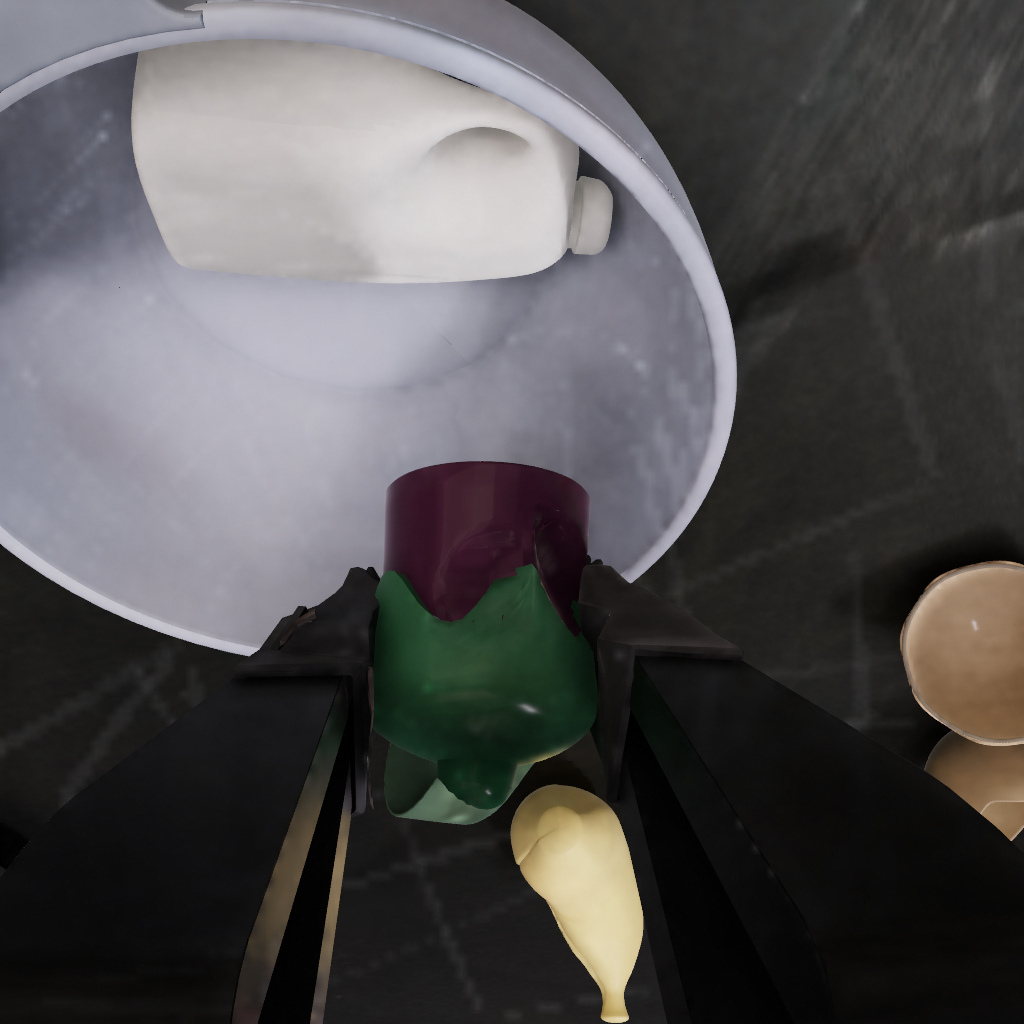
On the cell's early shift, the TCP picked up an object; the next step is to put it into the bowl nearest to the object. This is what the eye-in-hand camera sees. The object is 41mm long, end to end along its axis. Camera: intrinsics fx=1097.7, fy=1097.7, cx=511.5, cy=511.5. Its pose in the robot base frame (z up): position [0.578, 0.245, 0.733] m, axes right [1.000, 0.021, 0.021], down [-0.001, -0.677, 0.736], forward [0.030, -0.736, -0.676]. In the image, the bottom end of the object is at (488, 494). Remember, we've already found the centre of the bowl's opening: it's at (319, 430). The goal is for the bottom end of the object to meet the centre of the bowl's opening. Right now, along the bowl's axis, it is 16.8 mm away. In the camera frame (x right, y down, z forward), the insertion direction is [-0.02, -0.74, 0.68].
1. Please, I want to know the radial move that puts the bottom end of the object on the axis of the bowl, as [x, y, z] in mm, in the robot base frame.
[-24.5, -4.0, 0.0]
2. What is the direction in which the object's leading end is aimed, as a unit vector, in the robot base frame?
[0.03, 0.40, -0.92]
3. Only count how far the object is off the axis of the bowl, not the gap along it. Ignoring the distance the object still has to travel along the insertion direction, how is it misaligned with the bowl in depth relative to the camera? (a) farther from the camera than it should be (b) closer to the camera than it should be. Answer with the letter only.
b
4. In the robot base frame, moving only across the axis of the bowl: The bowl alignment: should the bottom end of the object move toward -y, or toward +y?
-y
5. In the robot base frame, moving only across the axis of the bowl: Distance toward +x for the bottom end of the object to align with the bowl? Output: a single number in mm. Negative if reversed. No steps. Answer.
-24.5
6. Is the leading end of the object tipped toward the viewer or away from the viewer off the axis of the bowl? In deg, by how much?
toward, 23 degrees
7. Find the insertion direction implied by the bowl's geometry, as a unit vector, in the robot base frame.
[0.00, 0.00, -1.00]
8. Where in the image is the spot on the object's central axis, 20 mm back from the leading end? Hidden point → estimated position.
(483, 641)
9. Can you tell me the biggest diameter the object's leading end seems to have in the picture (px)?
205 px
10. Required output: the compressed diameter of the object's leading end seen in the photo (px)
71 px
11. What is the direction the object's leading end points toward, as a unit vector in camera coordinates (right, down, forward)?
[0.02, -0.94, 0.33]
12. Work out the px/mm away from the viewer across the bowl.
5.0
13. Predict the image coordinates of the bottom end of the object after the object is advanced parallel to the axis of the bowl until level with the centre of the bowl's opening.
(487, 409)
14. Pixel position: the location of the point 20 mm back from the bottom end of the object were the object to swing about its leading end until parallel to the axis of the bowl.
(489, 614)
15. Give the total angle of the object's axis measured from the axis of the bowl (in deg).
23 degrees
